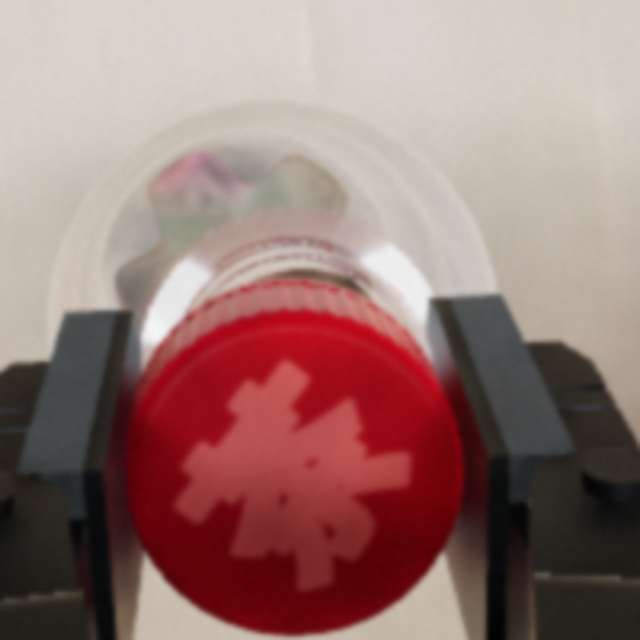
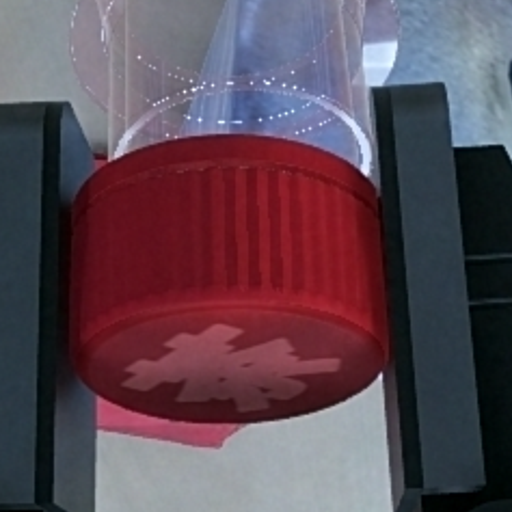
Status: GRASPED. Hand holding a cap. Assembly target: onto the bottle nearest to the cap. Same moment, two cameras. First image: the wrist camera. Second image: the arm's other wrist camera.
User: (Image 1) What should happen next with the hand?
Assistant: Swing the cap's back end 6 degrees up in the image, pivoting on its leading end. Shift the cap 1.6 mm right and 4.3 mm up in the image. Then push it straight on.
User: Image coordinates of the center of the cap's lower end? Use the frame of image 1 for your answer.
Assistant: (288, 432)
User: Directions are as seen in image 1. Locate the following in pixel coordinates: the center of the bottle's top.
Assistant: (304, 383)
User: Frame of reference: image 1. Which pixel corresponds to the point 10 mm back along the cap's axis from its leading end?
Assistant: (290, 461)
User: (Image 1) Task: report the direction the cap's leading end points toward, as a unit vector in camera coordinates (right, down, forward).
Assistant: [0.01, -0.19, 0.98]
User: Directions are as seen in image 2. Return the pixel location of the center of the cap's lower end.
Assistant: (227, 215)
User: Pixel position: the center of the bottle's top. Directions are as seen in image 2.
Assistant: (242, 168)
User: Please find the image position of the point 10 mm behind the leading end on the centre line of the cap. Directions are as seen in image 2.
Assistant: (228, 310)
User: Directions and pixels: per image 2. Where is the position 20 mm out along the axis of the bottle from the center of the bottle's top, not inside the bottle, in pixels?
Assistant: (251, 354)
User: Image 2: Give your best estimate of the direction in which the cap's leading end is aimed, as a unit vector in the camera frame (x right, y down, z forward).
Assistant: [-0.03, -0.88, 0.47]
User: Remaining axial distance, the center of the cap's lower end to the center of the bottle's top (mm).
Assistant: 2.3 mm
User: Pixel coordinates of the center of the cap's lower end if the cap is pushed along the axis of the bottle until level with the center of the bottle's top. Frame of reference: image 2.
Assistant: (226, 195)
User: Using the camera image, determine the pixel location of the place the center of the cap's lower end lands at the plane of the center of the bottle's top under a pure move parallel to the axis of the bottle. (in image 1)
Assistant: (287, 428)
